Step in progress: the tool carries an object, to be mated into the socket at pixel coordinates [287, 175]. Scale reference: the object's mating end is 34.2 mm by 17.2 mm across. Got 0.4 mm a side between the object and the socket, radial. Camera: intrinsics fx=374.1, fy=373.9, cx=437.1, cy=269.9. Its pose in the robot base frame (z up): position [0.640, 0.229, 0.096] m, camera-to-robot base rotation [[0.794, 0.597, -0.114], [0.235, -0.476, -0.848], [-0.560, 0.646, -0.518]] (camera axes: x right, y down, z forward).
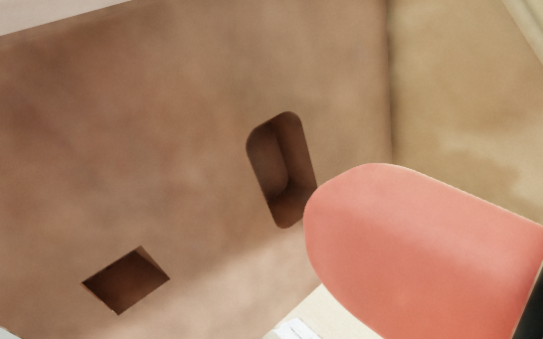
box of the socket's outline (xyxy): [246, 111, 318, 228]
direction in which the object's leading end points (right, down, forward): [-0.83, -0.48, 0.28]
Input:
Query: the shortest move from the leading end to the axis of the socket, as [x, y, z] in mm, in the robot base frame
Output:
[2.6, -12.0, -12.5]
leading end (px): (326, 216)
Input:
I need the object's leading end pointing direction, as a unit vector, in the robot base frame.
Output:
[-0.98, -0.20, 0.01]
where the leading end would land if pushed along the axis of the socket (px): (234, 161)
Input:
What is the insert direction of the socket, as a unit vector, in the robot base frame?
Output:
[-0.98, -0.21, 0.00]
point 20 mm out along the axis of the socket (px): (340, 205)
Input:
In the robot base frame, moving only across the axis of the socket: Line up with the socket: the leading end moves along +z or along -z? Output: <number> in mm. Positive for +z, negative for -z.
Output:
-12.5
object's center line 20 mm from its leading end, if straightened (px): (400, 260)
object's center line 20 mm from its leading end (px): (400, 260)
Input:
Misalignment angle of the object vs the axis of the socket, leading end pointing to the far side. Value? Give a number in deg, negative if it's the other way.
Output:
-1
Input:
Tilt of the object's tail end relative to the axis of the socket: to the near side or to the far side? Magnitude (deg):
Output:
far side, 1 deg
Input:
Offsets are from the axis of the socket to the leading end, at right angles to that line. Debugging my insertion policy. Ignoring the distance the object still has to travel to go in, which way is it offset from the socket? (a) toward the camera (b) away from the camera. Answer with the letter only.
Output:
a
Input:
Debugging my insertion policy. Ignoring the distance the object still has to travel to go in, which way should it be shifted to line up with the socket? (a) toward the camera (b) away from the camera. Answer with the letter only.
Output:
b
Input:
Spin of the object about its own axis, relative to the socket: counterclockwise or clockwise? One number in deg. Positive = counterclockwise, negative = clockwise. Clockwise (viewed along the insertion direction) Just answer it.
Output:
-11
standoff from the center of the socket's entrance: 30.0 mm
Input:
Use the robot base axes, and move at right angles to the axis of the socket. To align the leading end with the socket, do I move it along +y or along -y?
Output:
-y
